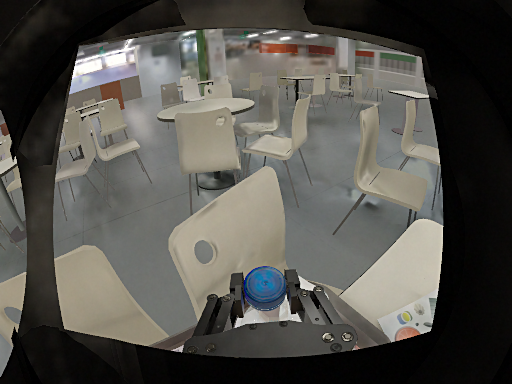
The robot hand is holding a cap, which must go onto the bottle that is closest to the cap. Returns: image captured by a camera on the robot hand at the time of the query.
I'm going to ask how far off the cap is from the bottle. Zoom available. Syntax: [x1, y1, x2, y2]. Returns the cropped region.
[220, 240, 320, 340]
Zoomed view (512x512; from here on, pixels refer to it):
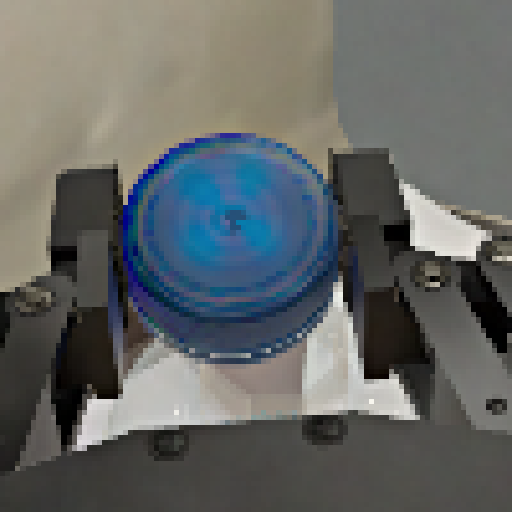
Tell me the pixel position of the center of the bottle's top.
(273, 337)
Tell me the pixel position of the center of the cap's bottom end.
(232, 272)
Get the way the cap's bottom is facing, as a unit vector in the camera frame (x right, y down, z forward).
[0.05, 0.77, 0.63]
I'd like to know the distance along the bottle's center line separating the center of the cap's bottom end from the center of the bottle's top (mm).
23.1
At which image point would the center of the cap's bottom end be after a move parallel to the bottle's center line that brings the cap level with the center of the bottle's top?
(234, 348)
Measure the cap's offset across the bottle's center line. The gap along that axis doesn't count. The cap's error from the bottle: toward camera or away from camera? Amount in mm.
Toward camera, 2.0 mm.
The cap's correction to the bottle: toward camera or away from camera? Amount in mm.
Away from camera, 2.0 mm.
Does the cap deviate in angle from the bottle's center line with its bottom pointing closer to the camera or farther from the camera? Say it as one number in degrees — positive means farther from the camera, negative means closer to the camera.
7
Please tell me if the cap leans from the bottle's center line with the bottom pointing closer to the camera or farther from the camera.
Farther
